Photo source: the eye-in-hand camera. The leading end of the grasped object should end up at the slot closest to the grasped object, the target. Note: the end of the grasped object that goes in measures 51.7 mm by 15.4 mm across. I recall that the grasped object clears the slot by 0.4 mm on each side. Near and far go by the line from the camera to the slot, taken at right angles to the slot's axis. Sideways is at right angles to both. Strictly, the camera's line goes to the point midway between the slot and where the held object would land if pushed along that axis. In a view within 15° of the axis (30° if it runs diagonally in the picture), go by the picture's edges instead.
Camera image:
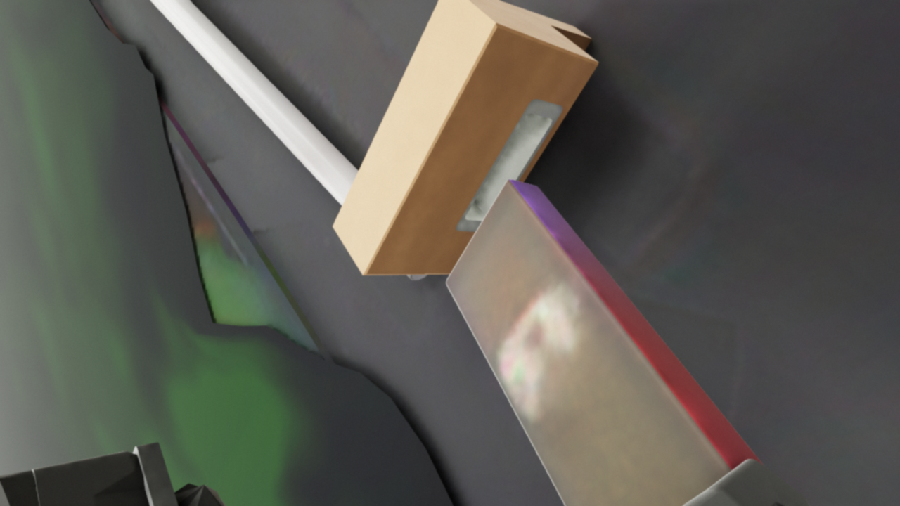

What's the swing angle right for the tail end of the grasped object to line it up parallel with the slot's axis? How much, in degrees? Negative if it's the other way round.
5

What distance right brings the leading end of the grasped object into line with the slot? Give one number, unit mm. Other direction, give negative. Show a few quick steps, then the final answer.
Leading end at (489, 234), slot at (507, 170)
Gap along the axis ≈ 22.1 mm
Pushed straight in, it lands at (459, 199)
Its miss has a component of 54.5 px left
Scale that way ≈ 2.48 px/mm
Offset = 54.5 / 2.48 = 22.0 mm
Answer: 22.0

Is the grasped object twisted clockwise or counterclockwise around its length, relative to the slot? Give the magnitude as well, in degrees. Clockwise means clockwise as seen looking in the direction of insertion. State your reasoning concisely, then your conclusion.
Across its leading end, its midline runs from (458, 283) to (522, 180)
Matched to the slot, that would run from (458, 283) to (522, 180)
So it's rolled about 0°
Answer: 0°

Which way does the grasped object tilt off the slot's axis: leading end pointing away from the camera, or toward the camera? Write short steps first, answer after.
If it were straight, the grasped object would be seen about 57° from end-on
It's seen about 48° from end-on
Its tail end leans 57 - 48 = 9° toward the camera, so its leading end points away from the camera
Answer: Away
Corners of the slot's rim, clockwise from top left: (527, 112), (553, 119), (490, 221), (463, 219)
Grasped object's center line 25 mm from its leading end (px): (517, 278)
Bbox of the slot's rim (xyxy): [463, 112, 553, 221]
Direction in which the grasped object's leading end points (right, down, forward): [-0.36, -0.64, 0.68]
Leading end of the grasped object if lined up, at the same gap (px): (538, 204)
